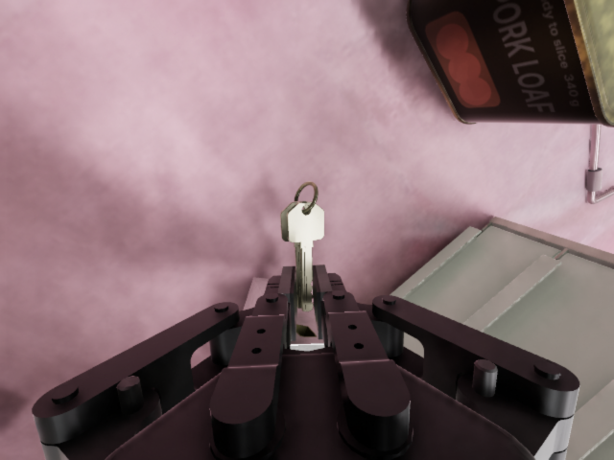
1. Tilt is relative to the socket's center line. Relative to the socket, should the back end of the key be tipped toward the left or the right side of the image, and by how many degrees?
Toward the right side, 20 degrees
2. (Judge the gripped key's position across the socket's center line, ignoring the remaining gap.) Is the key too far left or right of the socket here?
left
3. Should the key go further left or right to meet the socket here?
right
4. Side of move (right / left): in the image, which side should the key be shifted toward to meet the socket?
Right
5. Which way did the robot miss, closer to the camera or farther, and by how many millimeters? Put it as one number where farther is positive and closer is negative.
+13.0 mm
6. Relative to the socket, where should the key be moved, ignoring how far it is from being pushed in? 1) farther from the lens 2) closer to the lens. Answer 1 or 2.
2
